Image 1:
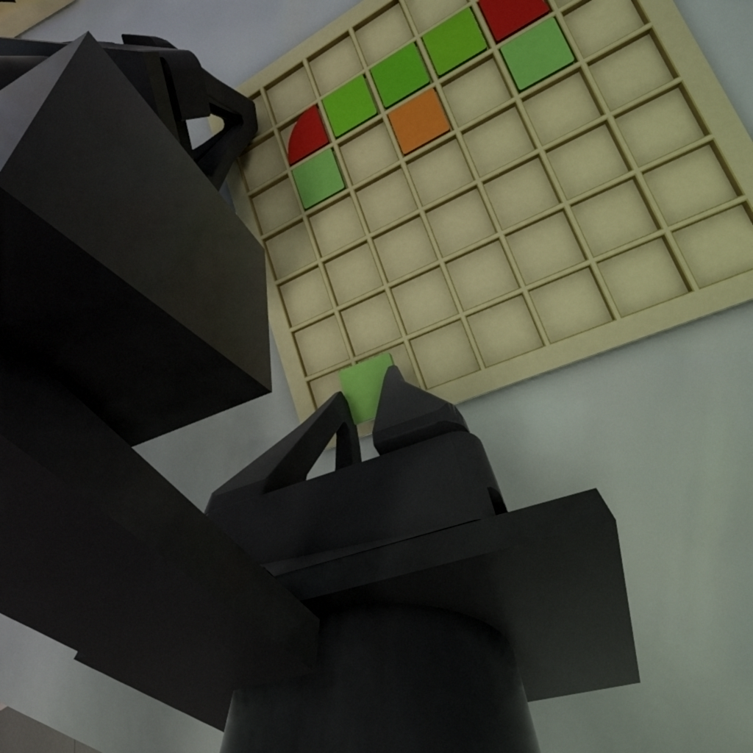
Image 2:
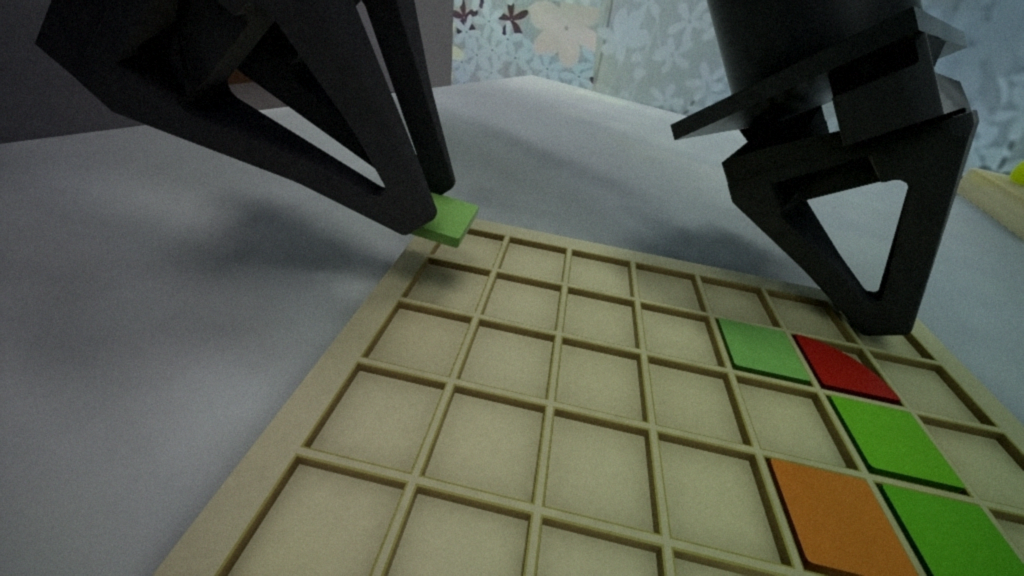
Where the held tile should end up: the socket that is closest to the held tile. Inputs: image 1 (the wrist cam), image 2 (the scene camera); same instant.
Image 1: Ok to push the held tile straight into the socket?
Not yet. Tilt the held tile's back end 5° toward the bottom of the picture and 3° to the near side, pivoting on its leading end. Shift the held tile 7.2 mm toward the top of the picture and 1.7 mm to the far side. Then slide it straight in.
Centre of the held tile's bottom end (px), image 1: (373, 389)
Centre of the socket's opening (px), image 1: (387, 375)
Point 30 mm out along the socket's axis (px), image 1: (367, 371)
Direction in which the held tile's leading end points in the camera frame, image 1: [0.33, 0.15, 0.93]
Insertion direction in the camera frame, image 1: [0.31, 0.06, 0.95]
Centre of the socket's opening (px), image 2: (449, 282)
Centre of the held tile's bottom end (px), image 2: (433, 220)
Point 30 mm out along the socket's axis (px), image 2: (453, 209)
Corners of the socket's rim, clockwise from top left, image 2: (428, 257), (491, 270), (474, 312), (402, 296)
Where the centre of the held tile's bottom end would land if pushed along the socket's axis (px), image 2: (432, 275)
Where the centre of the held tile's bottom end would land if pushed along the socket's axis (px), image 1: (388, 390)
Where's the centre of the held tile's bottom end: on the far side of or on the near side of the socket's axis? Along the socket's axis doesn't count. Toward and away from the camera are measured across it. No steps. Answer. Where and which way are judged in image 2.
Far side
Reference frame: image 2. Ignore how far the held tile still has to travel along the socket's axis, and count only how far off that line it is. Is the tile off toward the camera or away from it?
away
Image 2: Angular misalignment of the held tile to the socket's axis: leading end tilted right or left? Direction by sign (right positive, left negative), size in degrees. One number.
-6
